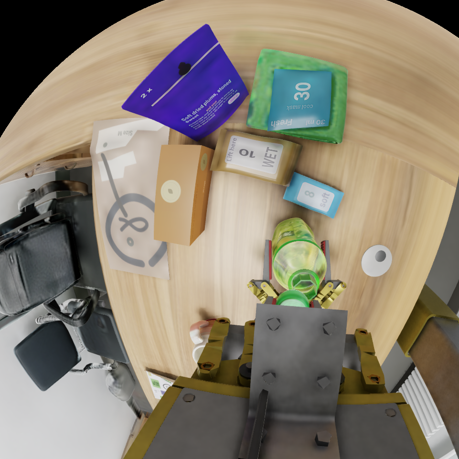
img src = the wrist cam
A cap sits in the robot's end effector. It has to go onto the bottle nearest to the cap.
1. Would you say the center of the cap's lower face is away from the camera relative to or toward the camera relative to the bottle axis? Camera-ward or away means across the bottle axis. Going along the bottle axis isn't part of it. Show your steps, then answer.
Leading end at (292, 303), bottle at (305, 290)
Gap along the axis ≈ 13.0 mm
Pushed straight on, it lands at (291, 296)
Its miss has a component of 3.5 px away from the camera
Scale that way ≈ 0.9 px/mm
Offset = 3.5 / 0.9 = 3.9 mm
Answer: away
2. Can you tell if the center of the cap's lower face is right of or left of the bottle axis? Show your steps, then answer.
Leading end at (292, 303), bottle at (305, 290)
Gap along the axis ≈ 13.0 mm
Pushed straight on, it lands at (291, 296)
Its miss has a component of 14.4 px left
Scale that way ≈ 1.05 px/mm
Offset = 14.4 / 1.05 = 13.7 mm
Answer: left
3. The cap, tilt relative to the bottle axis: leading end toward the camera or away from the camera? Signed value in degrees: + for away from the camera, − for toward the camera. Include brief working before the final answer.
Leading end at (292, 303)
10 mm back along its center line: (292, 308)
If it were straight, that would be at (293, 309)
The difference has a component of 1.6 px toward the camera
At about 0.95 px/mm, that's 1.6 / 0.95 = 1.7 mm
Its back end leans asin(1.7 / 10) = 10° that way, so its leading end points away from the camera
Answer: 10
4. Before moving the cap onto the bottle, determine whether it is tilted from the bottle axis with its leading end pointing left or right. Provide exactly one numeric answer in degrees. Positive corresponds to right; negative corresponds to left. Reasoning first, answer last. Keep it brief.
Leading end at (292, 303)
10 mm back along its center line: (292, 308)
If it were straight, that would be at (293, 309)
The difference has a component of 0.6 px left
At about 1.15 px/mm, that's 0.6 / 1.15 = 0.5 mm
Its back end leans asin(0.5 / 10) = 3° that way, so its leading end points right
Answer: 3
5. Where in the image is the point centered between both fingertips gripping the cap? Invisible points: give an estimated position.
(292, 311)
